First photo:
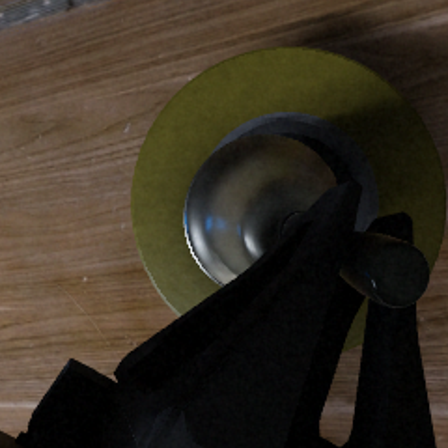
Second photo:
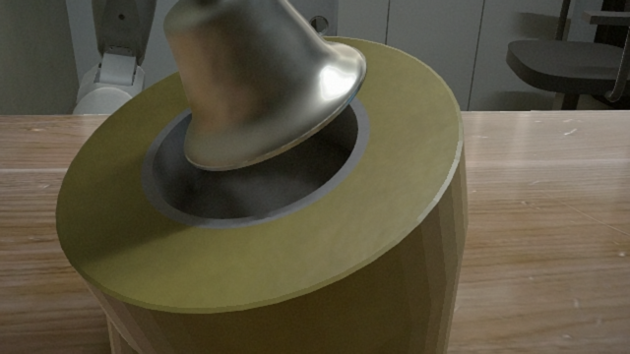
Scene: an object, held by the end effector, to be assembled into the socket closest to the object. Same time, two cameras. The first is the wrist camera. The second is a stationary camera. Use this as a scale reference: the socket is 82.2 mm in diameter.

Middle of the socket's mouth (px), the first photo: (287, 201)
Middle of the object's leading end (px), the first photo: (266, 216)
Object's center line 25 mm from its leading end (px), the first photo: (278, 222)
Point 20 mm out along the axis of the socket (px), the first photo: (288, 199)
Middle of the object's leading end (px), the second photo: (274, 105)
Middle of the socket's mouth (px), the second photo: (253, 142)
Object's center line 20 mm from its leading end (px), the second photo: (249, 62)
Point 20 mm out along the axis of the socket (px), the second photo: (239, 100)
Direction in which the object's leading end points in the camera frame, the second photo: [0.42, 0.75, 0.51]
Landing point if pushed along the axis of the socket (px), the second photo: (280, 126)
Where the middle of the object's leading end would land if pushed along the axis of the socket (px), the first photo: (266, 216)
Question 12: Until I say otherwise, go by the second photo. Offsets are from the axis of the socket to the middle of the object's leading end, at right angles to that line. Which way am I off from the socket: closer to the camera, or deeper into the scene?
Deeper into the scene.
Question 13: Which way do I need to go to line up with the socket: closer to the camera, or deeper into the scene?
Closer to the camera.
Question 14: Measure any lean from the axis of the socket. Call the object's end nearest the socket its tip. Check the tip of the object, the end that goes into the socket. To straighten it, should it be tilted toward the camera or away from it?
Away from it
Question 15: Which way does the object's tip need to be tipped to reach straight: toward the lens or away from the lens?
Away from the lens, by 10°.
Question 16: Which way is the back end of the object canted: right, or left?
It's canted left.
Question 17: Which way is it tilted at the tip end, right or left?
right
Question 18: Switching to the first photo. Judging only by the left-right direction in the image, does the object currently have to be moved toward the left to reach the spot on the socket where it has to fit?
No
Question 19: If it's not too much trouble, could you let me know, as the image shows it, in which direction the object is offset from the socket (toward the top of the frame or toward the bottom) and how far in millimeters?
Toward the bottom of the frame, 7.5 mm
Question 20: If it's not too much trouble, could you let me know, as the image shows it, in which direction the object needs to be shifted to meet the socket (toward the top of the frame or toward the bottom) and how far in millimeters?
Toward the top of the frame, 7.5 mm
